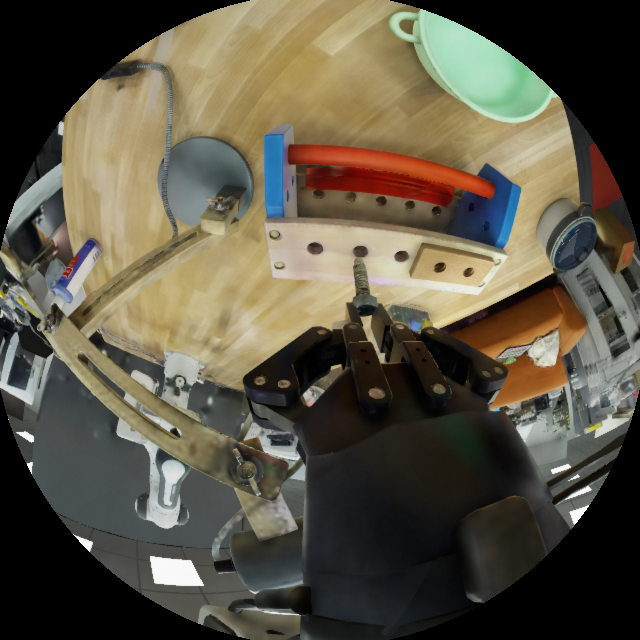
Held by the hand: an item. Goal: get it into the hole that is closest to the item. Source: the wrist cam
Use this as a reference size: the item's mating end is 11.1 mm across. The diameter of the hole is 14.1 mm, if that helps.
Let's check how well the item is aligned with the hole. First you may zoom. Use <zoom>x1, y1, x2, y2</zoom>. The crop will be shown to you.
<zoom>300, 210, 400, 310</zoom>
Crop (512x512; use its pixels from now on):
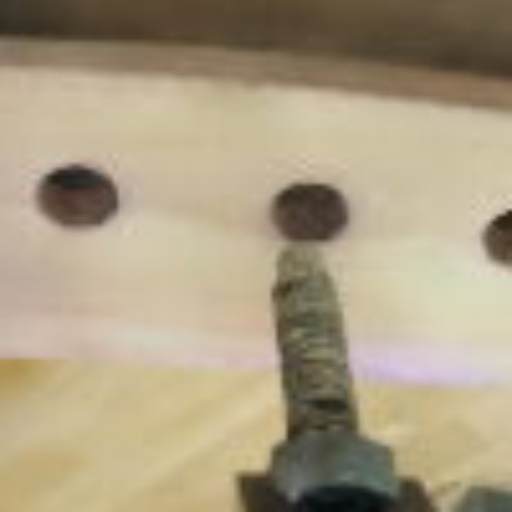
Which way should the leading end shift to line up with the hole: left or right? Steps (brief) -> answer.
Leading end at (300, 258), hole at (307, 214)
Gap along the axis ≈ 11.2 mm
Pushed straight in, it lands at (295, 216)
Its miss has a component of 12.8 px left
Scale that way ≈ 5.64 px/mm
Offset = 12.8 / 5.64 = 2.3 mm
Final answer: right
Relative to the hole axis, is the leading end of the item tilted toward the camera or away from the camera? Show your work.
Leading end at (300, 258)
30 mm back along its center line: (319, 400)
If it were straight, that would be at (314, 391)
The difference has a component of 10.0 px away from the camera
At about 4.18 px/mm, that's 10.0 / 4.18 = 2.4 mm
Its back end leans asin(2.4 / 30) = 5° that way, so its leading end points toward the camera
Final answer: toward
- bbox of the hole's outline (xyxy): [268, 183, 347, 243]
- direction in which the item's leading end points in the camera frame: [0.00, -0.88, 0.47]
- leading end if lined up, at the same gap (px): (313, 256)
